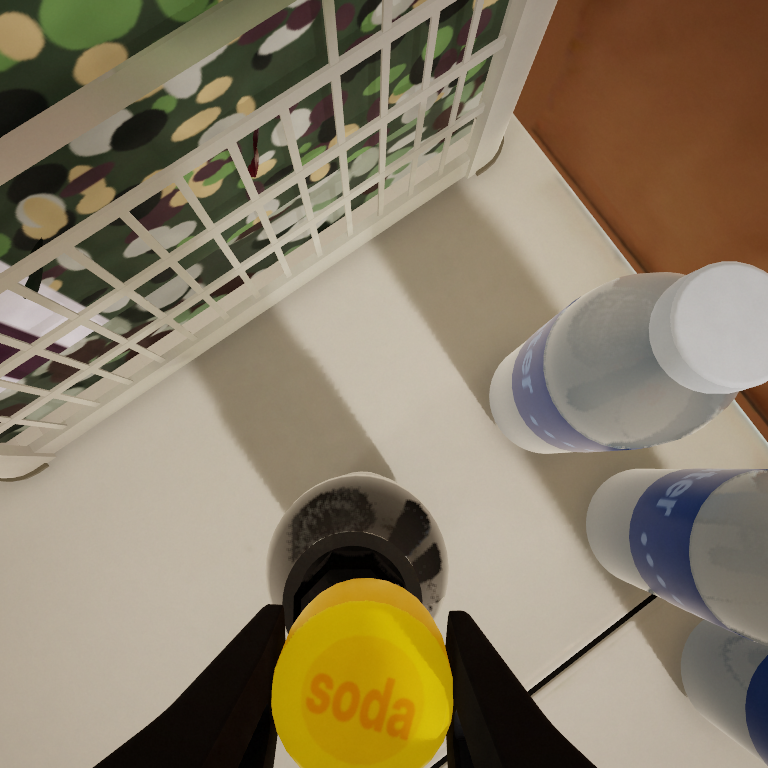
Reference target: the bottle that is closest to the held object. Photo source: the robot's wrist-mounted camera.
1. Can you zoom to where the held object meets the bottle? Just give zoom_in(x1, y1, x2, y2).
zoom_in(210, 438, 540, 768)
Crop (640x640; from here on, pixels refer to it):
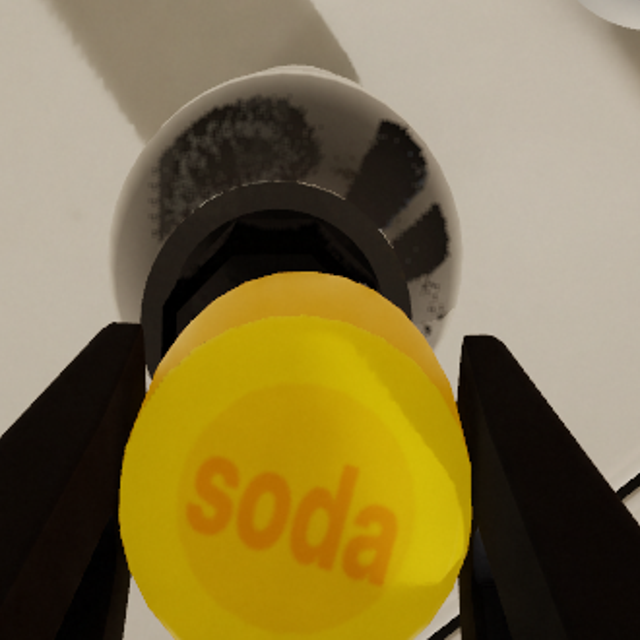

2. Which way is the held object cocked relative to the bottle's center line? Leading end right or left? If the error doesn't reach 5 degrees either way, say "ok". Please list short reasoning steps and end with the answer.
Leading end at (301, 425)
10 mm back along its center line: (298, 463)
If it were straight, that would be at (300, 461)
The difference has a component of 1.6 px left
At about 11.95 px/mm, that's 1.6 / 11.95 = 0.1 mm
Its rear end leans asin(0.1 / 10) = 1° that way, so its leading end points right
Answer: ok

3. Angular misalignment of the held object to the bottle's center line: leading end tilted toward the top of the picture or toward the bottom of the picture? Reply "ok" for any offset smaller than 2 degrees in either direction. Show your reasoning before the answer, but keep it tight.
Leading end at (301, 425)
10 mm back along its center line: (298, 463)
If it were straight, that would be at (300, 461)
The difference has a component of 2.0 px toward the bottom of the picture
At about 12.57 px/mm, that's 2.0 / 12.57 = 0.2 mm
Its rear end leans asin(0.2 / 10) = 1° that way, so its leading end points toward the top of the picture
Answer: ok

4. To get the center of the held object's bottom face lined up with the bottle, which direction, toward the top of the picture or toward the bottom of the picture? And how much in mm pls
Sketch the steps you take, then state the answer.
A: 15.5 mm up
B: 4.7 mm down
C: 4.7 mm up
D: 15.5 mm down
Leading end at (301, 425), bottle at (271, 353)
Gap along the axis ≈ 7.1 mm
Pushed straight on, it lands at (302, 403)
Its miss has a component of 49.9 px toward the bottom of the picture
Scale that way ≈ 10.65 px/mm
Offset = 49.9 / 10.65 = 4.7 mm
Answer: C
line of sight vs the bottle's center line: 13 degrees
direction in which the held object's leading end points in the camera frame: [-0.01, 0.11, 0.99]
